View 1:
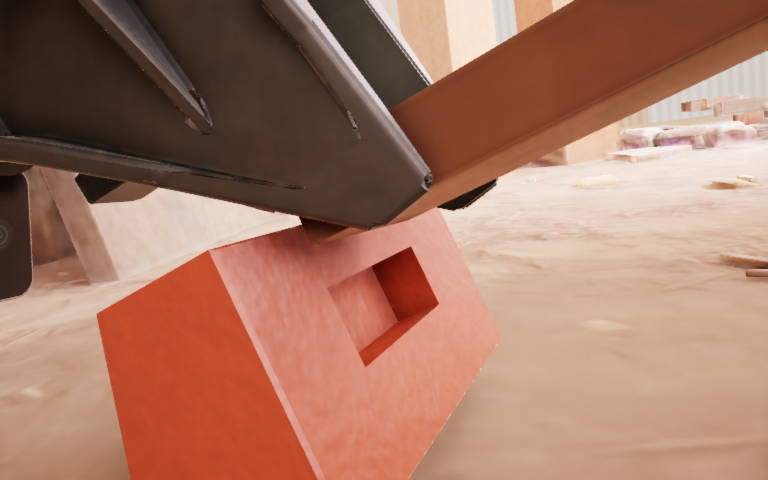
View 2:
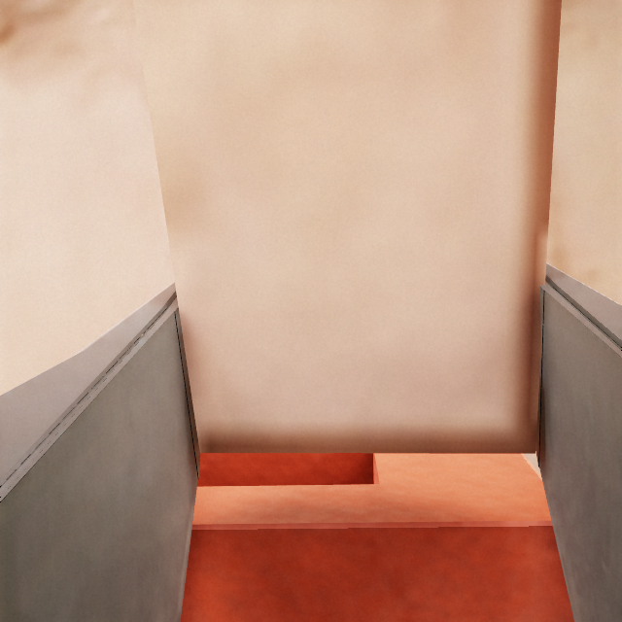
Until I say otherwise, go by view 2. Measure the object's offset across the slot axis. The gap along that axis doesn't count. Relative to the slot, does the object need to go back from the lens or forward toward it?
Back from the lens, 23.1 mm.
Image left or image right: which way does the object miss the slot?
Image right
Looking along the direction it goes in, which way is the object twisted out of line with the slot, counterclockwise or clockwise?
It's twisted 2° clockwise out of line.
